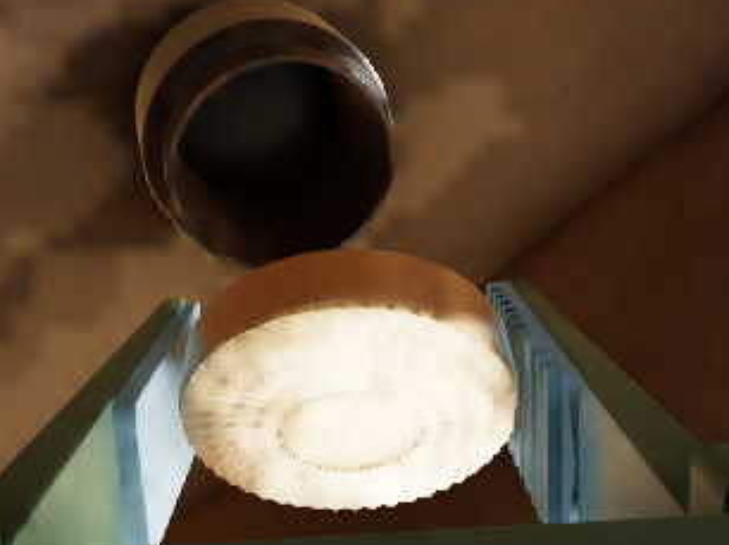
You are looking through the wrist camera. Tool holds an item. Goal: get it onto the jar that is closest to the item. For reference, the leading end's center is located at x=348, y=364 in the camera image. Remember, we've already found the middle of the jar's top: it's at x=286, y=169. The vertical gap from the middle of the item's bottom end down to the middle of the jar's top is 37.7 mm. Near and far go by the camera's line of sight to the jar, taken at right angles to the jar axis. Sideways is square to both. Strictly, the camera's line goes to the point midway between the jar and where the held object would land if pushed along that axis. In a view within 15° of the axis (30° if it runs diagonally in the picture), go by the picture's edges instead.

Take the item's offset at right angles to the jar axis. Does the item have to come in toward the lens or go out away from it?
in
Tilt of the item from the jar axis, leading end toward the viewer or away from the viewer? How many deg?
toward, 8°
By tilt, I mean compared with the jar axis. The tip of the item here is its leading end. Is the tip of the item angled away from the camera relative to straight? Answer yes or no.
no
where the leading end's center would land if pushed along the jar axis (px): x=298, y=259
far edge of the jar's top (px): x=330, y=257
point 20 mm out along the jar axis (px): x=310, y=212
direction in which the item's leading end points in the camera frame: [-0.04, -0.65, 0.76]
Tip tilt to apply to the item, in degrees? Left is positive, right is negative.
+19°
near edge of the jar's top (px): x=234, y=67
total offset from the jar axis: 21 mm
